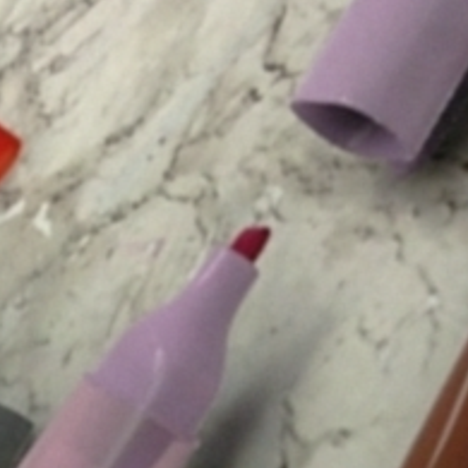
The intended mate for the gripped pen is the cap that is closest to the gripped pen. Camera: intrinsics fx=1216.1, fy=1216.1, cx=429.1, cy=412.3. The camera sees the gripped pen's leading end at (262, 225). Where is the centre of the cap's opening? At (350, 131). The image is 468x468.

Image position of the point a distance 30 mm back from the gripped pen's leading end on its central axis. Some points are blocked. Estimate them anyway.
(144, 404)
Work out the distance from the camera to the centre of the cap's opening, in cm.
17.6 cm
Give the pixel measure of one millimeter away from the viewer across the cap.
2.0
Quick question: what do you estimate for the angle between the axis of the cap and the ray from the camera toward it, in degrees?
74°
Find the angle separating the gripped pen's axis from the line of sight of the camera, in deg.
79°
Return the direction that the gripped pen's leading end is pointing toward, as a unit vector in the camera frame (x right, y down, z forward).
[0.53, -0.84, 0.14]
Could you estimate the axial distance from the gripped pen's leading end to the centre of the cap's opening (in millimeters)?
17.5 mm
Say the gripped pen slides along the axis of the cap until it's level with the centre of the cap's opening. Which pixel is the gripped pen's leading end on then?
(324, 121)
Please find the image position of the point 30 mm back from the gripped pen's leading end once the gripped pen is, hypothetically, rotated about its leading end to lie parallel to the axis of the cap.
(153, 409)
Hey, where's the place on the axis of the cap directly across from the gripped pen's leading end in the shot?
(288, 236)
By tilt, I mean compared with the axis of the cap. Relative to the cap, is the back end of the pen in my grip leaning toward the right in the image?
No
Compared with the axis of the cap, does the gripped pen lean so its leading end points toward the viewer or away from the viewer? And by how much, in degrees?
Away, 1°
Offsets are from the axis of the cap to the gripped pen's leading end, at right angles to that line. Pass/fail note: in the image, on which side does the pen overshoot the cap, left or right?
Left
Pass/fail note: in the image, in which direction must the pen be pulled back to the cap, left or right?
Right
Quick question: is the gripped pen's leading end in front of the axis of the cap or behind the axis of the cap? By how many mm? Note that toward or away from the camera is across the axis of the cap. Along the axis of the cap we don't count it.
Behind, 3.0 mm
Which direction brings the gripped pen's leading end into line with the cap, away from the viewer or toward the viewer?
Toward
